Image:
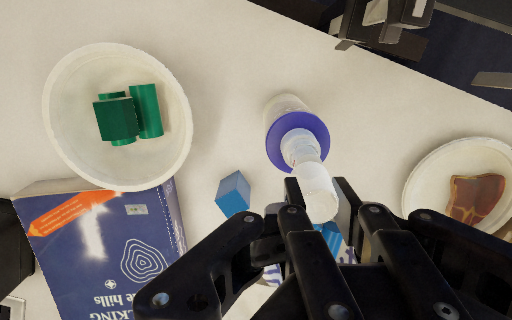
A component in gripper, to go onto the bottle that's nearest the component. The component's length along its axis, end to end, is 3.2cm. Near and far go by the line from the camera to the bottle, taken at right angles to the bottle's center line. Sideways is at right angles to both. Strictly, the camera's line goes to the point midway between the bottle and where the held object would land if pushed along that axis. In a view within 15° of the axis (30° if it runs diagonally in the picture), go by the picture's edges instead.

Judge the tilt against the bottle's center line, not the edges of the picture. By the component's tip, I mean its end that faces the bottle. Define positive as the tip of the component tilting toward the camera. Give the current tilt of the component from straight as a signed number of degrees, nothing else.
4
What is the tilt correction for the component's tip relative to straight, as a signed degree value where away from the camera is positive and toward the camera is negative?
+4°
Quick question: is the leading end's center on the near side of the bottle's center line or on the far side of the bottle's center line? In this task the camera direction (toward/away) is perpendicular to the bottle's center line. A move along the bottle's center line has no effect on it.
far side
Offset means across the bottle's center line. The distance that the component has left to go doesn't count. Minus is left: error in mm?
-3.0 mm
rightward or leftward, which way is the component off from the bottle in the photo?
leftward
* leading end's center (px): (308, 179)
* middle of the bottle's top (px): (308, 167)
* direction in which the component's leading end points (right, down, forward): [0.00, -0.40, 0.92]
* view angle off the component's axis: 29°
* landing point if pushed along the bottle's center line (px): (308, 178)
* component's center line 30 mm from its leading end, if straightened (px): (317, 201)
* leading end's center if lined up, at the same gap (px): (309, 168)
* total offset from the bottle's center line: 7.5 mm
